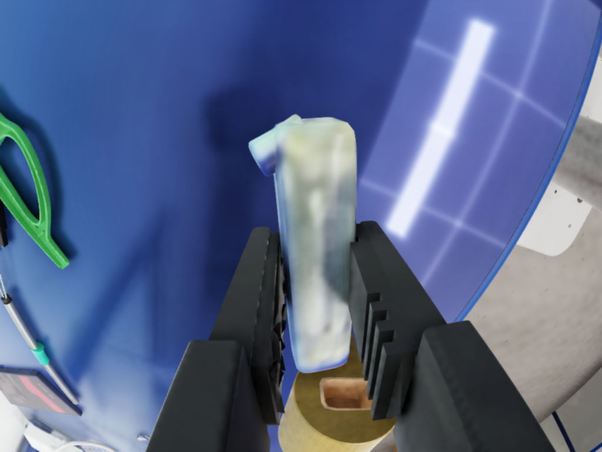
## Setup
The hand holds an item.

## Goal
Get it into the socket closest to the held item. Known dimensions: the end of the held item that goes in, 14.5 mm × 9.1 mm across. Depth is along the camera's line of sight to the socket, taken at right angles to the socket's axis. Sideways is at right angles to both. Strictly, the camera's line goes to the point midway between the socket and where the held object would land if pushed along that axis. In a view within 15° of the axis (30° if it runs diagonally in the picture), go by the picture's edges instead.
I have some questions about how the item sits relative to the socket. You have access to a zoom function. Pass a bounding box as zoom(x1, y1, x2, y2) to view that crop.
zoom(200, 162, 490, 452)
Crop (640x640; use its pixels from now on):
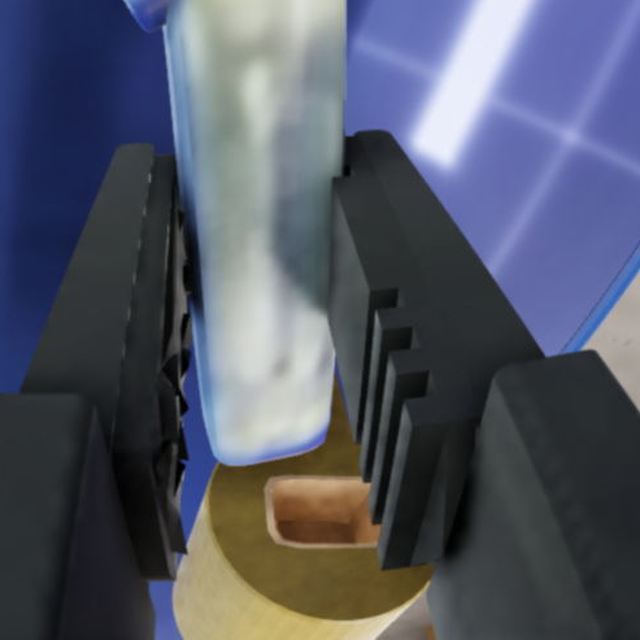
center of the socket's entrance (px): (331, 510)
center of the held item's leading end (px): (266, 440)
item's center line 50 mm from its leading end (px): (250, 43)
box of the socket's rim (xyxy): [270, 477, 393, 543]
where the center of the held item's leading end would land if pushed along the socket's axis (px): (250, 477)
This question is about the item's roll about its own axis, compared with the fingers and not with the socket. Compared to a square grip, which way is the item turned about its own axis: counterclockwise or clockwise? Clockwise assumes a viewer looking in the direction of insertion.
counterclockwise
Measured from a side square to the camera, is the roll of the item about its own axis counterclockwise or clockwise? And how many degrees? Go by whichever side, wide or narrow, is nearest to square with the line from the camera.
counterclockwise, 11.9 deg
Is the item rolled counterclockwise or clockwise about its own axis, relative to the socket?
counterclockwise
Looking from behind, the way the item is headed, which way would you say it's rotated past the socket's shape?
Counterclockwise.
